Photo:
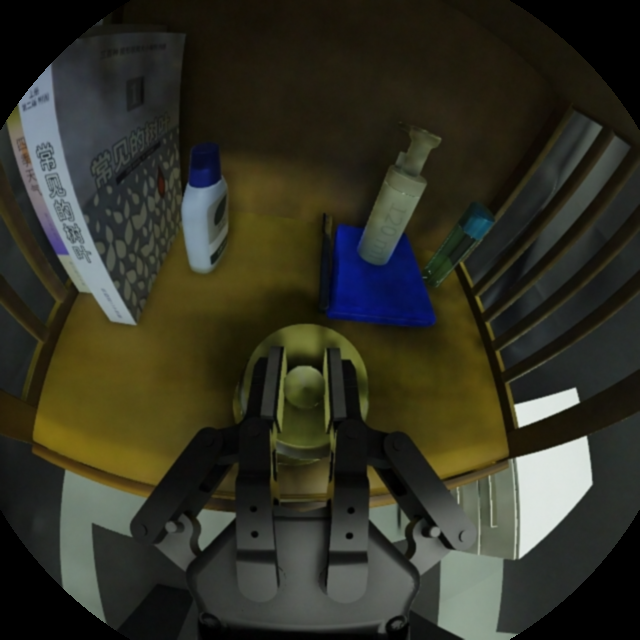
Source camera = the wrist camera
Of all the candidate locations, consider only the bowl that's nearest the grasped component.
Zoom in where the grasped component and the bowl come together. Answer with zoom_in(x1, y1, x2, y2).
zoom_in(130, 230, 410, 510)
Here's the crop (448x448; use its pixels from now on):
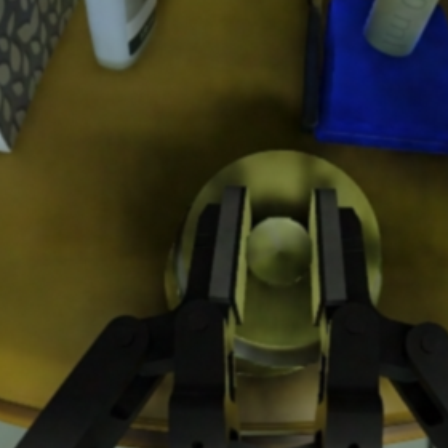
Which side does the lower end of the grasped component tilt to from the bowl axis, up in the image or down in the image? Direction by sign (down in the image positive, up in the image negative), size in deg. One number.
-20
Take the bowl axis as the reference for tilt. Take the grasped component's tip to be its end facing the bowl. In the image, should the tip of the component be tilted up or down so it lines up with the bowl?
down
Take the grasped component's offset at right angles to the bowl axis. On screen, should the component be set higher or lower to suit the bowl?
higher
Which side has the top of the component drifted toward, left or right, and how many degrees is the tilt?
Left, 12°
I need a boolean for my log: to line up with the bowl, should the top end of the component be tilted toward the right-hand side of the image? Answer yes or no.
yes
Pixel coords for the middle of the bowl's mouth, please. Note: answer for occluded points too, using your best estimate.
(280, 259)
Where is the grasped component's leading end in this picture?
(280, 248)
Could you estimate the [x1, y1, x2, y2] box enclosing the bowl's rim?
[179, 170, 373, 359]
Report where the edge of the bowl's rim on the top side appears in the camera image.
(282, 171)
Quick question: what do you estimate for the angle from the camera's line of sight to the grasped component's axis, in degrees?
2°
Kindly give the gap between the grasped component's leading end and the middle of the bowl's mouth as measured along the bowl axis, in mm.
18.2 mm
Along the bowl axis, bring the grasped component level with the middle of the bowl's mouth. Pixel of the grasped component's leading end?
(272, 261)
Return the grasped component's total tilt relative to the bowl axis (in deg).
23°
